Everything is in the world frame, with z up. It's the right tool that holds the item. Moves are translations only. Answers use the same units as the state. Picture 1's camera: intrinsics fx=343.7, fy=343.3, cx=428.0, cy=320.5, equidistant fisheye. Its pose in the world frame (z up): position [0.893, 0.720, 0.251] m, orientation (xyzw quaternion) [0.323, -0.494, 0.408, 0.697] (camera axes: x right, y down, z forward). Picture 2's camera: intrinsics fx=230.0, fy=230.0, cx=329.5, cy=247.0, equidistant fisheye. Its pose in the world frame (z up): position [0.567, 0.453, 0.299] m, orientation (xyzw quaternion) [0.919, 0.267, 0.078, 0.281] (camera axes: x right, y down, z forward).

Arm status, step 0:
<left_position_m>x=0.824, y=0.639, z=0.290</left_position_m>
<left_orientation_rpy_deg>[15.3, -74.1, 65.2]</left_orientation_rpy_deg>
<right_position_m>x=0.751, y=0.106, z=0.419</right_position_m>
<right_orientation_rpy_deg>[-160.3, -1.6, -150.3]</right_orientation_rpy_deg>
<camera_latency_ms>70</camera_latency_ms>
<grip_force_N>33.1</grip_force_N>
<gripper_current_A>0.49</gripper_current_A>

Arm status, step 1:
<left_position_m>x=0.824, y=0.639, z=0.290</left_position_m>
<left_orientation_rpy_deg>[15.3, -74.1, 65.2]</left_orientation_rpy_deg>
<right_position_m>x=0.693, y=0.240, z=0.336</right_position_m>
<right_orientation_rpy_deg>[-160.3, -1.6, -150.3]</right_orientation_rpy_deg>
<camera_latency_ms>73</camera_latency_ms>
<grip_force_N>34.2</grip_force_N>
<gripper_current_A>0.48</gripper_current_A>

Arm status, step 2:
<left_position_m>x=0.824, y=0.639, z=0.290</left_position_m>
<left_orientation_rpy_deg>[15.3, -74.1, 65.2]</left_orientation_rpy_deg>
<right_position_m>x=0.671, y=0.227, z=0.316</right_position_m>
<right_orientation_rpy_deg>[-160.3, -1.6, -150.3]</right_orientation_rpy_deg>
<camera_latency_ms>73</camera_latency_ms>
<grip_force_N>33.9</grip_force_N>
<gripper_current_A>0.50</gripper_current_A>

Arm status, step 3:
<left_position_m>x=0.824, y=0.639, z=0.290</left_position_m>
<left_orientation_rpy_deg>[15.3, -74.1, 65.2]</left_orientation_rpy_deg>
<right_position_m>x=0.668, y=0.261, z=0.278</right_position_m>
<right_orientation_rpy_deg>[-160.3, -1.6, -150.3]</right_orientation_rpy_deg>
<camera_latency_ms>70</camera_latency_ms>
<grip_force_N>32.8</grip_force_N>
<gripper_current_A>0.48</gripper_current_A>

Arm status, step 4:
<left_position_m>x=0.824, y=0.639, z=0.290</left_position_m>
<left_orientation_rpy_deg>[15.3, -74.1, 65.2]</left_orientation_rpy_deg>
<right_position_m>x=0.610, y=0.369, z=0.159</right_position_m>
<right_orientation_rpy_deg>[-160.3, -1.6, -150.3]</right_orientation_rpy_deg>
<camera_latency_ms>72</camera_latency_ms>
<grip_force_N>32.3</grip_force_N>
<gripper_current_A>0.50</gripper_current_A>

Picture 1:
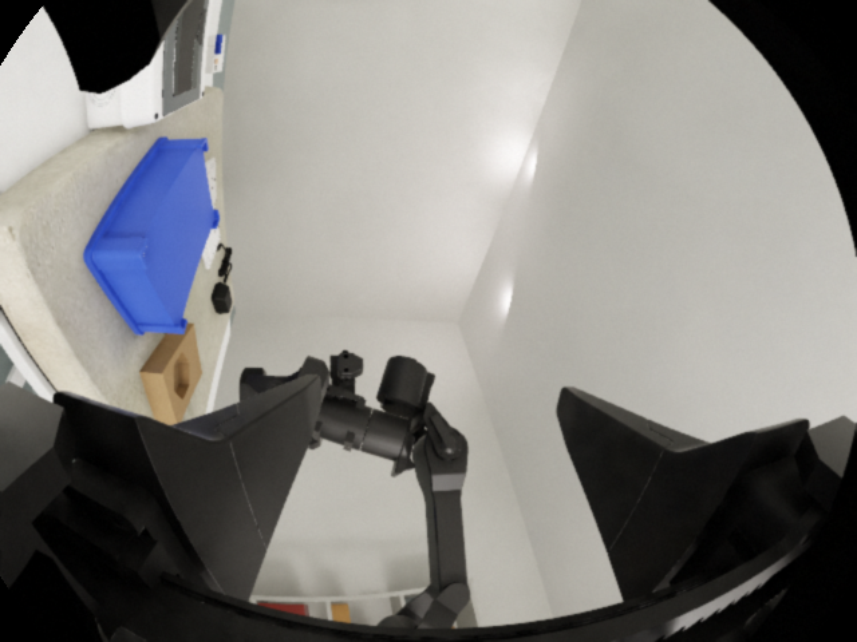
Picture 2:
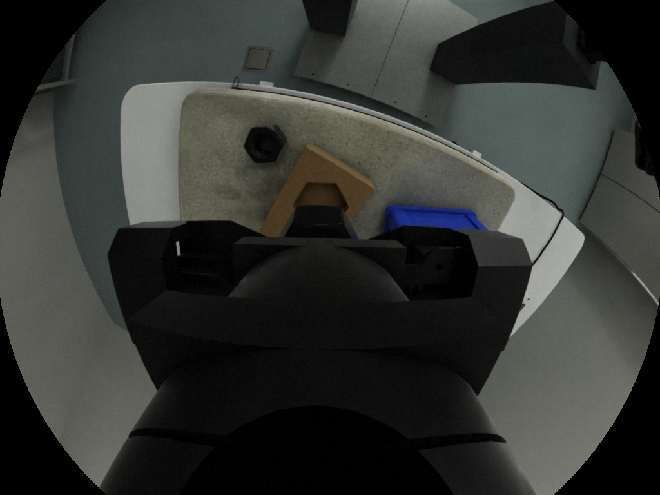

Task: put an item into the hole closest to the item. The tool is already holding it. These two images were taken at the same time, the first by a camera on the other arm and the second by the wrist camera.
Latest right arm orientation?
[-160.3, -1.6, -150.3]
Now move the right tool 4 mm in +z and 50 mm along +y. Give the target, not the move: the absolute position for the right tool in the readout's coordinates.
x=0.610, y=0.419, z=0.163
